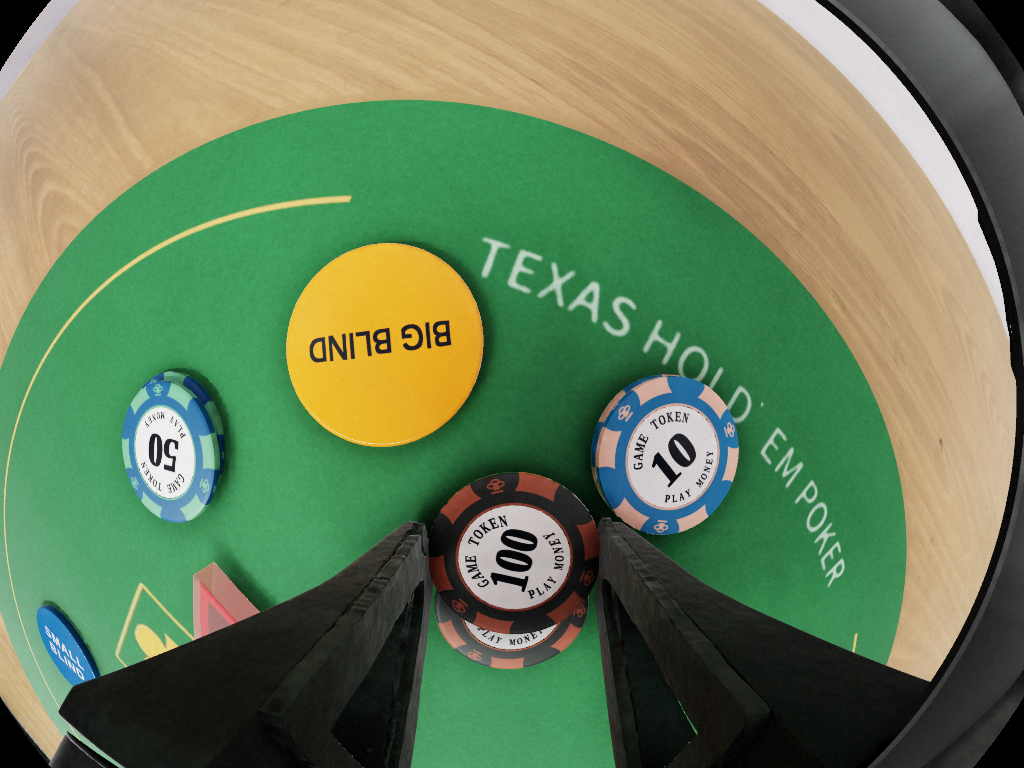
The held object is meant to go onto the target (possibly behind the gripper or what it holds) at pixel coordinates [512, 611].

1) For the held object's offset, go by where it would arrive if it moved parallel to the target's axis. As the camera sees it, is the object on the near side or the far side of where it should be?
the near side
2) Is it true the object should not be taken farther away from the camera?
No
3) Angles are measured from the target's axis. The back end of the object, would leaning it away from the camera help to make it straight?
Yes
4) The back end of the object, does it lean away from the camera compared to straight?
No
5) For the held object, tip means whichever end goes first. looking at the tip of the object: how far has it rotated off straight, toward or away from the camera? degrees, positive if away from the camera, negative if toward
+6°
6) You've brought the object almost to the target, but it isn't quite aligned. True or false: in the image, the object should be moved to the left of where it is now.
True
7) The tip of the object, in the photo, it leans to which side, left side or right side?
right
